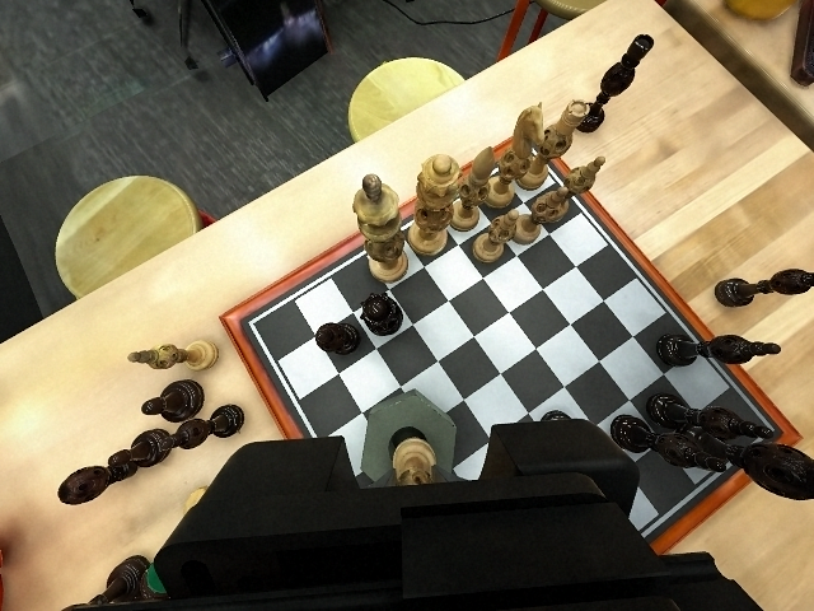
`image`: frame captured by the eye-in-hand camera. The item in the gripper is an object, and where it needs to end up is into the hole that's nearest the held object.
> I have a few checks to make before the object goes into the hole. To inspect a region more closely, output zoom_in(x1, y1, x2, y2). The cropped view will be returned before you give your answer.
zoom_in(360, 400, 490, 530)
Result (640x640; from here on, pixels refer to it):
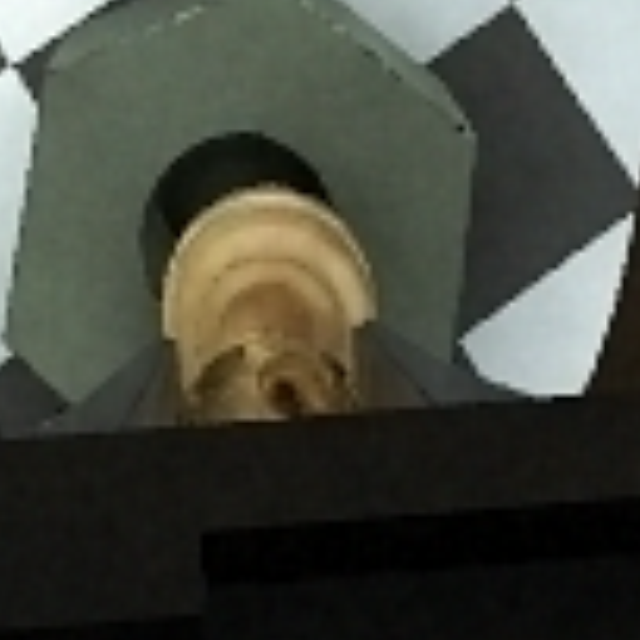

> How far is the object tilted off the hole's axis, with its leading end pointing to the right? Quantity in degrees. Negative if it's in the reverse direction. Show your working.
Leading end at [270, 296]
30 mm back along its center line: [271, 404]
If it were straight, that would be at [275, 406]
The difference has a component of 3.9 px to the left
At about 8.95 px/mm, that's 3.9 / 8.95 = 0.4 mm
Its back end leans asin(0.4 / 30) = 1° that way, so its leading end points to the right
Answer: 1

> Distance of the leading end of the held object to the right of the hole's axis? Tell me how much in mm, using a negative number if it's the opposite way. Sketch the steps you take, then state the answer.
Leading end at [270, 296], hole at [241, 240]
Gap along the axis ≈ 15.9 mm
Pushed straight in, it lands at [268, 251]
Its miss has a component of 26.6 px to the right
Scale that way ≈ 6.8 px/mm
Offset = 26.6 / 6.8 = 3.9 mm
Answer: 3.9

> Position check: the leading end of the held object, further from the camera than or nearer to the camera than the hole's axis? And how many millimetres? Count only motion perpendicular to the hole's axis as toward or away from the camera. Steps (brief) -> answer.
Leading end at [270, 296], hole at [241, 240]
Gap along the axis ≈ 15.9 mm
Pushed straight in, it lands at [268, 251]
Its miss has a component of 11.4 px further from the camera
Scale that way ≈ 7.34 px/mm
Offset = 11.4 / 7.34 = 1.6 mm
Answer: Further, 1.6 mm
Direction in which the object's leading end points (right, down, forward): [0.02, 0.18, 0.98]
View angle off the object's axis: 20°
